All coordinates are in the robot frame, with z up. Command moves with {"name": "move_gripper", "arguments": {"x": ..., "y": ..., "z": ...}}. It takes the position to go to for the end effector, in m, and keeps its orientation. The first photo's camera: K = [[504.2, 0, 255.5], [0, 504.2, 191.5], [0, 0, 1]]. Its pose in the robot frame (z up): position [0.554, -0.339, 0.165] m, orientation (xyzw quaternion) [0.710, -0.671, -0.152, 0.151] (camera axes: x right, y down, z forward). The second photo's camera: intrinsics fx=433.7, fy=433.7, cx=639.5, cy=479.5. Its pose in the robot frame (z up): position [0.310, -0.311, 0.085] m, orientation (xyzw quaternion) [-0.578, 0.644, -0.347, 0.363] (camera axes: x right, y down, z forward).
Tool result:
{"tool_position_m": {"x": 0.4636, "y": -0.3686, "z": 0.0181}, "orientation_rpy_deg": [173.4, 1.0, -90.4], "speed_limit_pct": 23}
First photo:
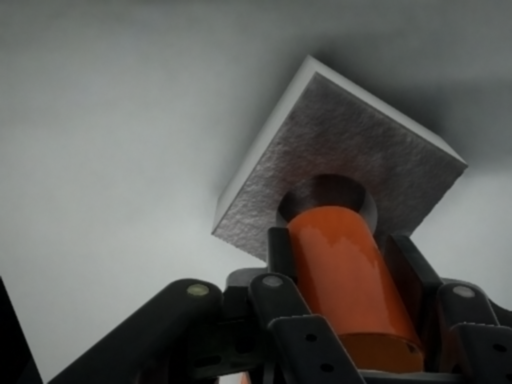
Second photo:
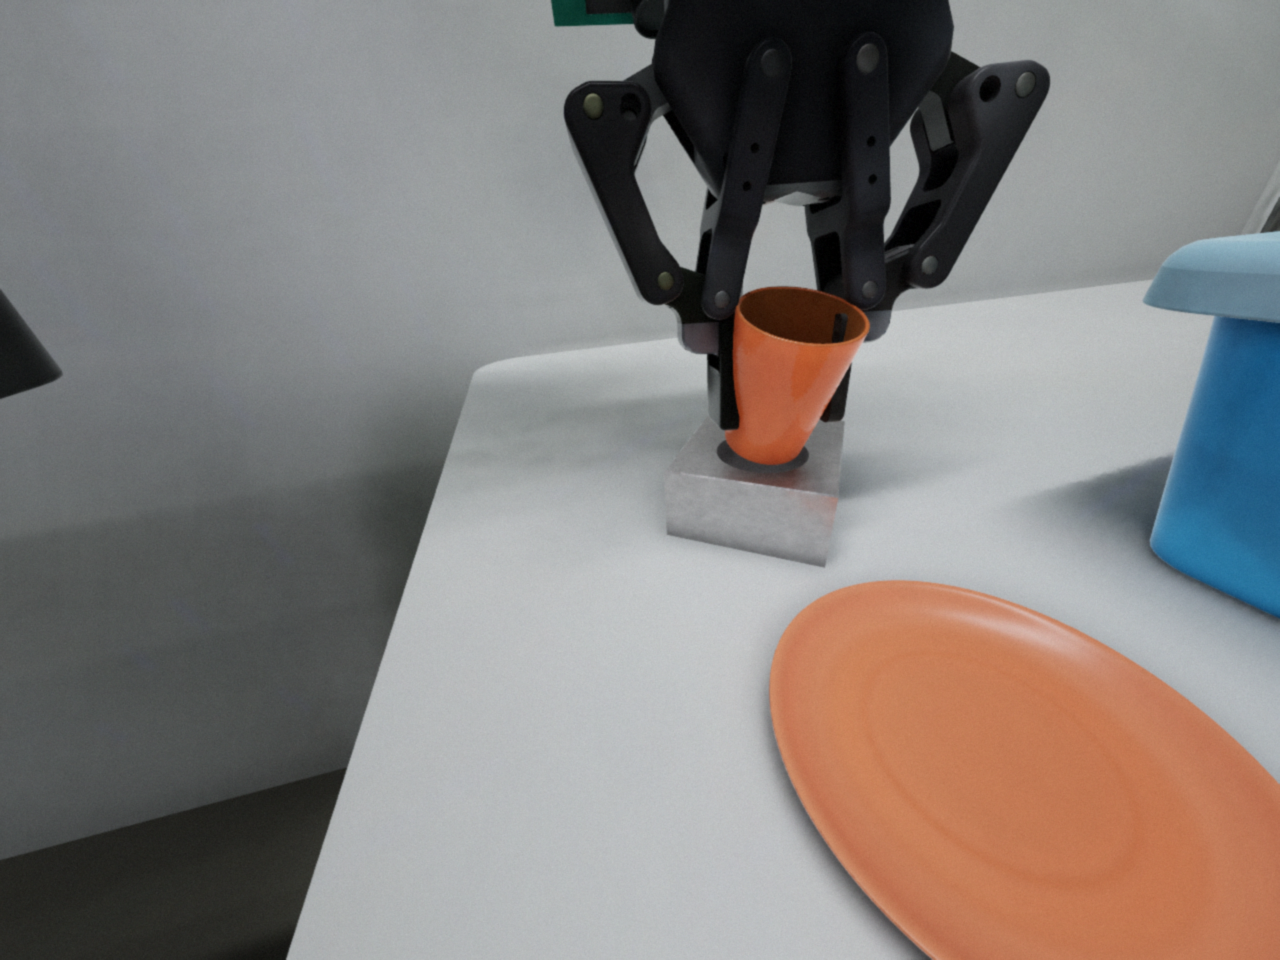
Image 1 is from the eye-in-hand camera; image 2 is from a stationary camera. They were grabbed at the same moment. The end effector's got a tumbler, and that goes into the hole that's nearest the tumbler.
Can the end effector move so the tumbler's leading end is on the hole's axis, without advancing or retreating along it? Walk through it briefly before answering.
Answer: Now at {"x": 0.4636, "y": -0.3686, "z": 0.0181}
Move by {"x": 0.0027, "y": -0.0010, "z": 0.0000}
x: 0.4636 + 0.0027 = 0.4663
y: -0.3686 - 0.0010 = -0.3696
z: 0.0181 + 0.0000 = 0.0181
Final answer: {"name": "move_gripper", "arguments": {"x": 0.4663, "y": -0.3696, "z": 0.0181}}
